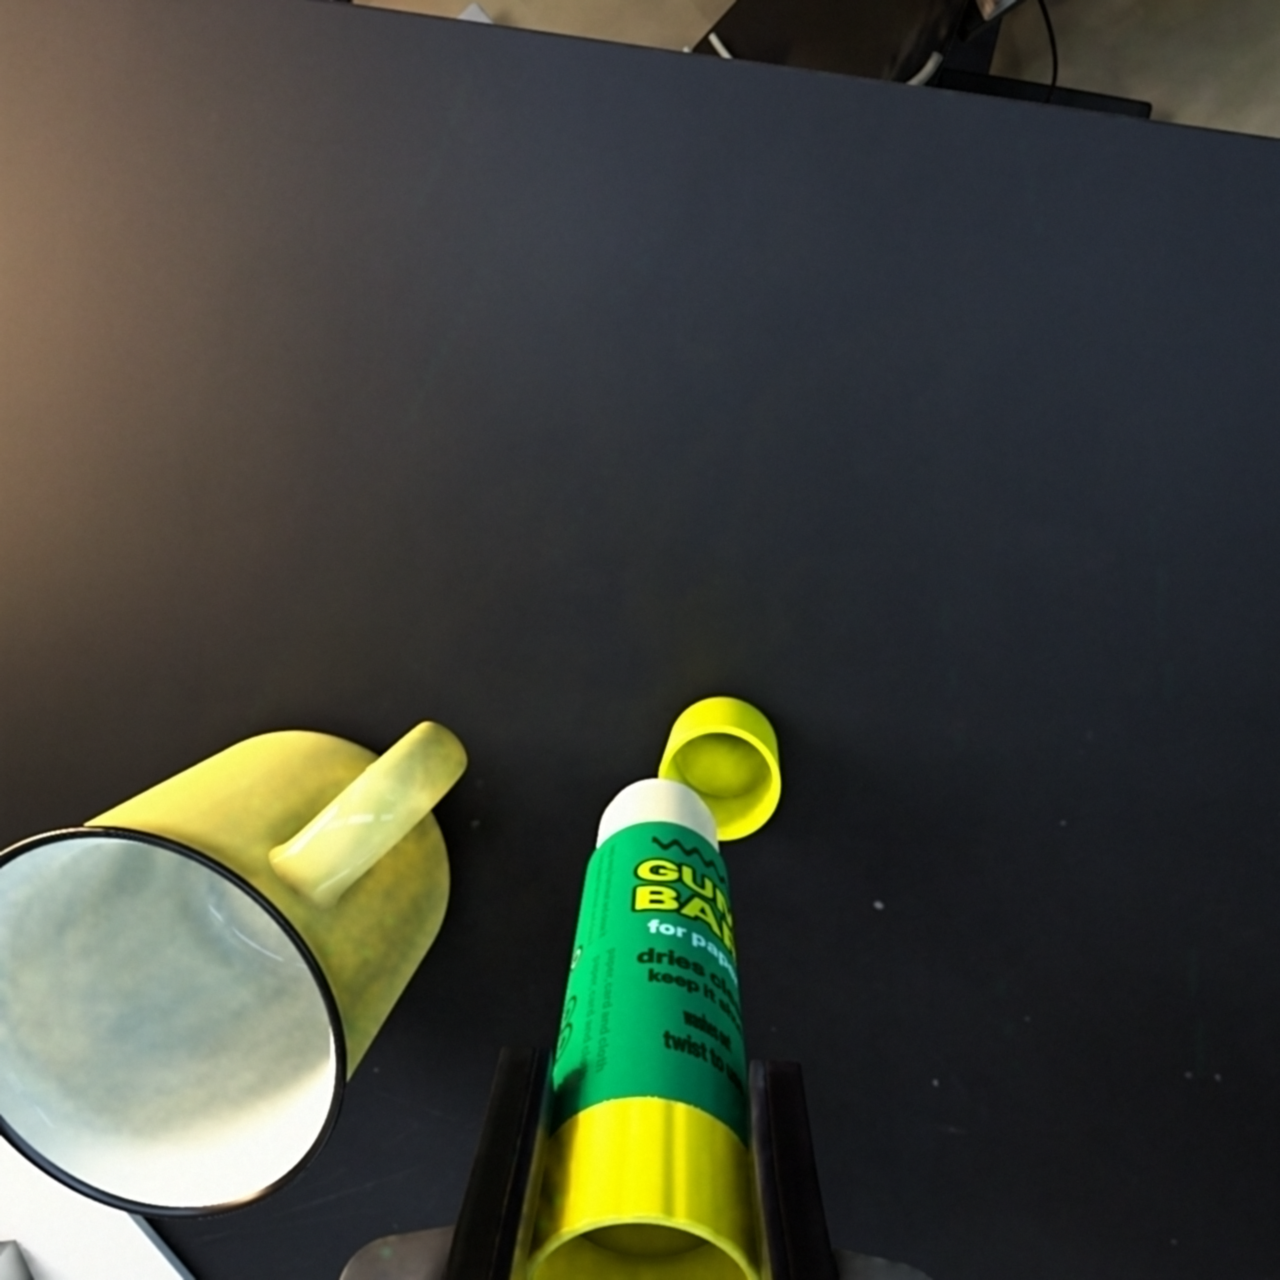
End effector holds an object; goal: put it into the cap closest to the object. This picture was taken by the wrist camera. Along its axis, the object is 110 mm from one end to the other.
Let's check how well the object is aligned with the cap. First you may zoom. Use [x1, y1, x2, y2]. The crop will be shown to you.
[310, 700, 880, 1270]
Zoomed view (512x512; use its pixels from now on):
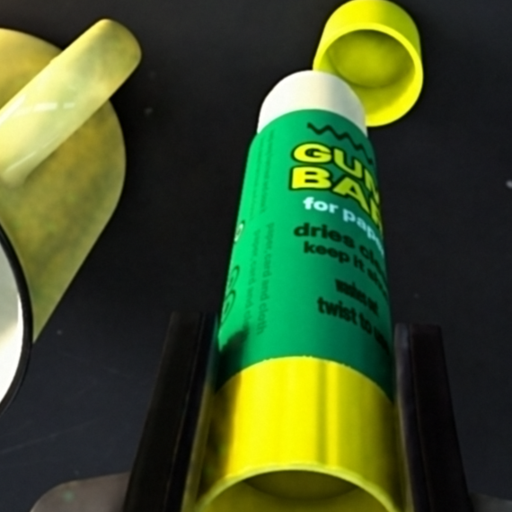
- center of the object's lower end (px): (313, 112)
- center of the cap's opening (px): (367, 75)
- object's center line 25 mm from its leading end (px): (311, 167)
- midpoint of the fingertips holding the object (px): (304, 365)
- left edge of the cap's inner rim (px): (318, 65)
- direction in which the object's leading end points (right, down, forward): [0.04, -0.32, 0.95]
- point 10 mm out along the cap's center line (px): (365, 89)
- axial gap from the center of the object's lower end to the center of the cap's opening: 18.4 mm
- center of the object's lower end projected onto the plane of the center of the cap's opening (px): (320, 85)

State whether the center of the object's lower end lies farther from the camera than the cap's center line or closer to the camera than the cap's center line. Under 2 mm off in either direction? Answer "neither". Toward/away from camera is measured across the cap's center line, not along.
farther

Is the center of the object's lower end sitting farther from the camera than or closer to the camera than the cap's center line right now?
farther

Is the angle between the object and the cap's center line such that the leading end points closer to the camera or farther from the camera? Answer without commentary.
closer
